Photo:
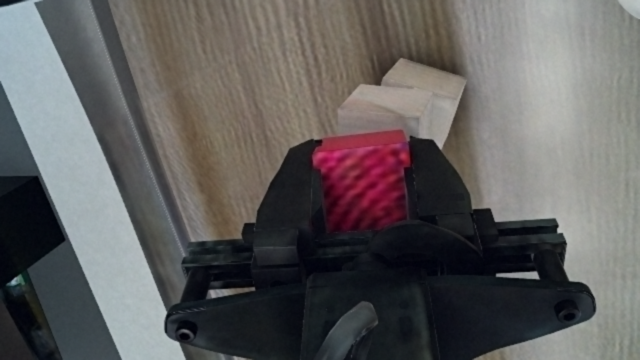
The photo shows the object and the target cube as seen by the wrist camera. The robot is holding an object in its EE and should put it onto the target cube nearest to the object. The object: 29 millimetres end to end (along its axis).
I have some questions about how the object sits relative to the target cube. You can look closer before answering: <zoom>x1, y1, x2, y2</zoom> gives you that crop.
<zoom>210, 70, 430, 290</zoom>
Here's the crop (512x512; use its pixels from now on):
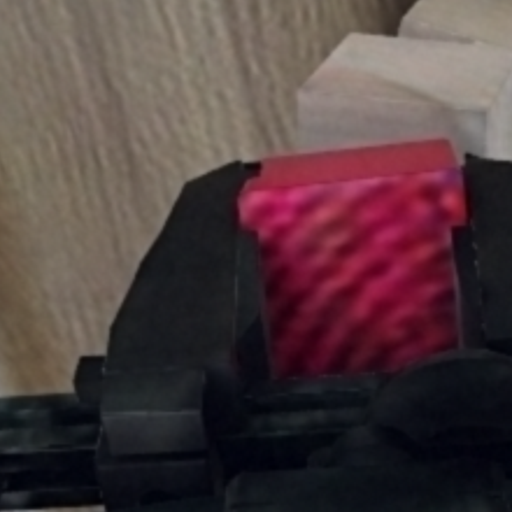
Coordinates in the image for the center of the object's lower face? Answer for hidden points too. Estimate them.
(363, 243)
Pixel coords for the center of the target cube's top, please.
(386, 188)
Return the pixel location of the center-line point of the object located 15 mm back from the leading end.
(362, 266)
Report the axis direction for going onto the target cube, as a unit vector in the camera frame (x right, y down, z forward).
[0.34, -0.43, 0.84]
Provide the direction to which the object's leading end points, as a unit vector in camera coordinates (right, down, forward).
[0.09, -0.23, 0.97]
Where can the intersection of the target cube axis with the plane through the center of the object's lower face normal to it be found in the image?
(364, 223)
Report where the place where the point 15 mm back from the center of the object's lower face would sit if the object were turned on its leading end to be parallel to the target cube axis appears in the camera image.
(334, 289)
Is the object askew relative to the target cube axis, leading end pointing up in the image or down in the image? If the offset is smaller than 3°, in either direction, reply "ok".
Down
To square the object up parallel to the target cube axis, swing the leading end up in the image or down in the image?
Up
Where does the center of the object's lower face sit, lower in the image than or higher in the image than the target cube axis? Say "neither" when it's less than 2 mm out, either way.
Lower
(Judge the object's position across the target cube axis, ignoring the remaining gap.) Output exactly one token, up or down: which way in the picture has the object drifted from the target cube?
down
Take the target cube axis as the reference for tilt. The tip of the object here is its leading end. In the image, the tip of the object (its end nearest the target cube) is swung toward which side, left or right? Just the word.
left
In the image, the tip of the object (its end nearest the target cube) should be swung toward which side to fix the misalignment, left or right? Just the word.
right
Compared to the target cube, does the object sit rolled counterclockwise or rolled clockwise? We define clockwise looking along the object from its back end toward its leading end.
Counterclockwise
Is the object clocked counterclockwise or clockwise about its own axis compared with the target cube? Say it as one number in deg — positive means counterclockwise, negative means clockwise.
10
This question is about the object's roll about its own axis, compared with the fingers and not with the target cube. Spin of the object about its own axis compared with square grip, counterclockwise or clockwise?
Counterclockwise
